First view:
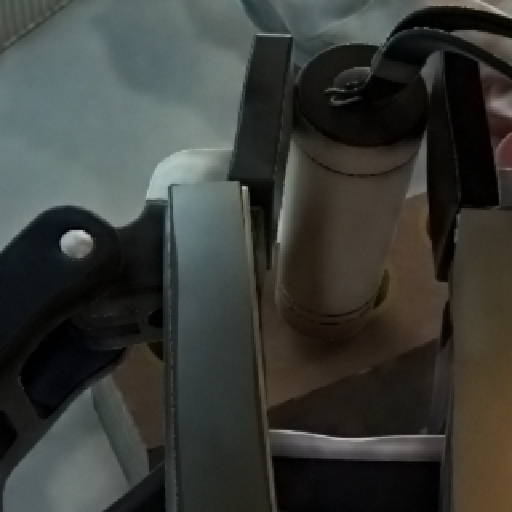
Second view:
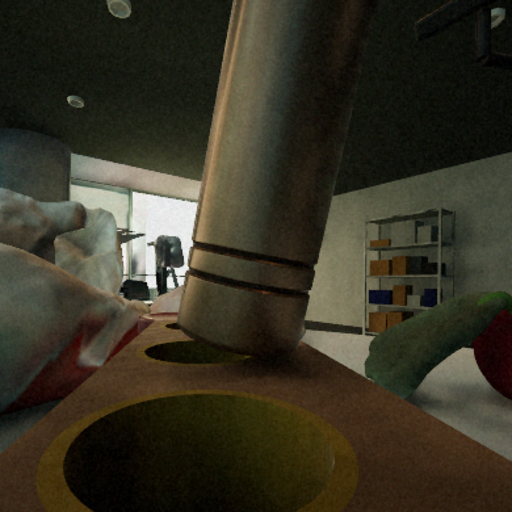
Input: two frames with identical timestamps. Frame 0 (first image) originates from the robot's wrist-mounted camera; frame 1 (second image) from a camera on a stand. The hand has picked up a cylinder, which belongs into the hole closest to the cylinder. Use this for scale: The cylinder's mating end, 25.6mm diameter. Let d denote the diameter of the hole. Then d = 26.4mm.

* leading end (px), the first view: (324, 298)
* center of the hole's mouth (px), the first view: (342, 278)
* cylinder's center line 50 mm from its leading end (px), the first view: (343, 200)
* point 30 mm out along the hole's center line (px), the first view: (358, 205)
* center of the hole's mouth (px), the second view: (200, 350)
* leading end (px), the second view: (236, 334)
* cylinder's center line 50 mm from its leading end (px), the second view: (286, 85)
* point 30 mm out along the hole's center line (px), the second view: (201, 226)
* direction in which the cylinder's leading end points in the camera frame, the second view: [-0.19, 0.97, 0.12]
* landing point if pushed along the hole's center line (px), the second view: (236, 360)
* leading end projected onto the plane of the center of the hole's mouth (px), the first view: (322, 310)
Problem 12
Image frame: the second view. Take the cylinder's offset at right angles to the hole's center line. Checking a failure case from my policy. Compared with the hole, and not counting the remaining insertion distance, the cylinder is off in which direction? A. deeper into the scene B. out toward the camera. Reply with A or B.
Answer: B
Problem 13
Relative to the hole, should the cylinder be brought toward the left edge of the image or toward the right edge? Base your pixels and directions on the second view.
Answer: It should be brought toward the left edge.
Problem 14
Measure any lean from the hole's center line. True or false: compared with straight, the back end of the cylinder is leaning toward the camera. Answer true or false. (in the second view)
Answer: true
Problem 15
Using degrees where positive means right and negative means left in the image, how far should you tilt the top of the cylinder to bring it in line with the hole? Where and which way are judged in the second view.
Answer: -10°
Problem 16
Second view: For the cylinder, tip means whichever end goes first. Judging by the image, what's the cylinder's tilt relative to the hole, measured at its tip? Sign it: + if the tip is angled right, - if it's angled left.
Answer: -10°
